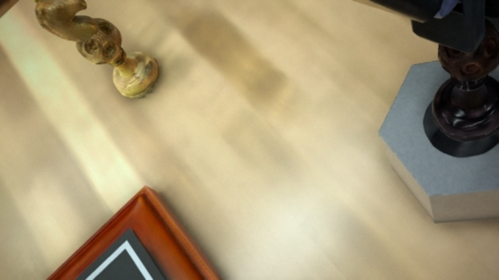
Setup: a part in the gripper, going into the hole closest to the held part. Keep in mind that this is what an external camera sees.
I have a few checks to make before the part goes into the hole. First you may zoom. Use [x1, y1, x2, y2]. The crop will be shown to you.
[319, 10, 499, 190]
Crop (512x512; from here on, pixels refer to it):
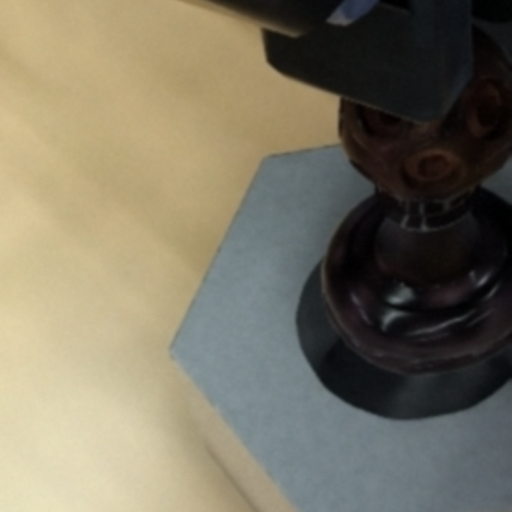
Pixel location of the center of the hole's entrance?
(412, 316)
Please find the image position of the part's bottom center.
(428, 292)
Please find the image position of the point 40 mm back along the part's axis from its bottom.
(421, 126)
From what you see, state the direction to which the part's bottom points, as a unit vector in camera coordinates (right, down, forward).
[0.35, 0.46, 0.81]
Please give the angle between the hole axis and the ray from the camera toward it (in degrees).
22 deg
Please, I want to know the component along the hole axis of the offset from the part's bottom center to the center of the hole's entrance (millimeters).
1.9 mm
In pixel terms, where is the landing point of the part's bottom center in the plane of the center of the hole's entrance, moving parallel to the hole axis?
(428, 297)
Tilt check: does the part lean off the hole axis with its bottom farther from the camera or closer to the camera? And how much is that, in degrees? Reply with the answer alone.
closer, 7 deg
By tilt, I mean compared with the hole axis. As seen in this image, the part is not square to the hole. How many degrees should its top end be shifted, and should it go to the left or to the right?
2 degrees, to the right
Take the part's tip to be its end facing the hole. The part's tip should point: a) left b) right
a
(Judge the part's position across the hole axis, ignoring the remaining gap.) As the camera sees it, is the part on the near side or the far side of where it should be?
the far side
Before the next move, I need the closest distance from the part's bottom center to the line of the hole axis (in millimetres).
3.6 mm
